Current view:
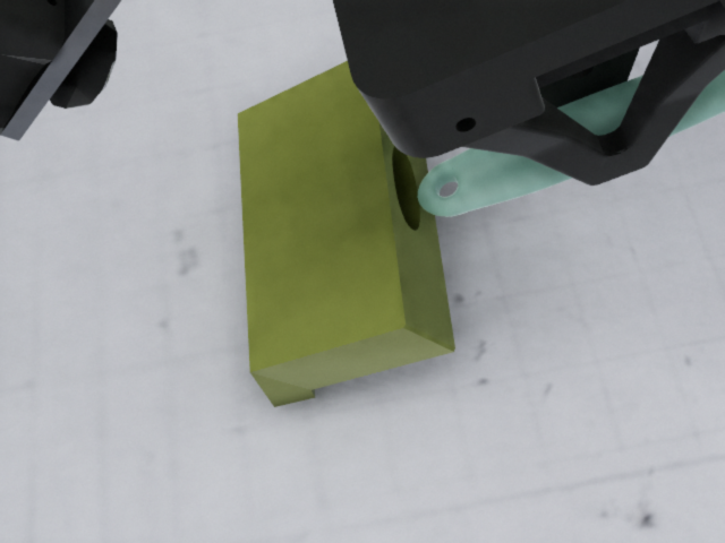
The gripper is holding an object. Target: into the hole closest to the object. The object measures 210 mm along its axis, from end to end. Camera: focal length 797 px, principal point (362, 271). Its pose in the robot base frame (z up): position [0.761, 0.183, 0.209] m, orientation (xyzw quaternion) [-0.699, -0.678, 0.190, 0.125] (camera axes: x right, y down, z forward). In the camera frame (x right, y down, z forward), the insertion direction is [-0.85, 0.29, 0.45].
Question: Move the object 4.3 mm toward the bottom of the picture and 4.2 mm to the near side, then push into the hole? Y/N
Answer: No. That move goes the wrong way. Tilt the object's tail end 12° to the near side, pivoting on its leading end. Move the object 4.3 mm toward the top of the picture and 4.2 mm to the near side. Then push it straight in.
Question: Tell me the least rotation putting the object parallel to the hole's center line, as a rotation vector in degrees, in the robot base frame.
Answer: [9, 4, -7]
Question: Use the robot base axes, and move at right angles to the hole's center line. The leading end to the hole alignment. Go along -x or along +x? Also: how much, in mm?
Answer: -x, 1.1 mm
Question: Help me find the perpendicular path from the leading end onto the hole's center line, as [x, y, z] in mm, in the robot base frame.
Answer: [-1.1, -2.7, 5.3]
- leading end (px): (418, 201)
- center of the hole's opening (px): (406, 187)
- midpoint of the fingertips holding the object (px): (602, 139)
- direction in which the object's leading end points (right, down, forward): [-0.90, 0.35, 0.26]
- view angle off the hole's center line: 68°
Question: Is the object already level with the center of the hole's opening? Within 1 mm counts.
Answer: yes
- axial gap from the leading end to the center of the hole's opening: 0.1 mm
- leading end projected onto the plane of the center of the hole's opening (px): (418, 201)
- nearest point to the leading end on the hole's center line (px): (406, 187)
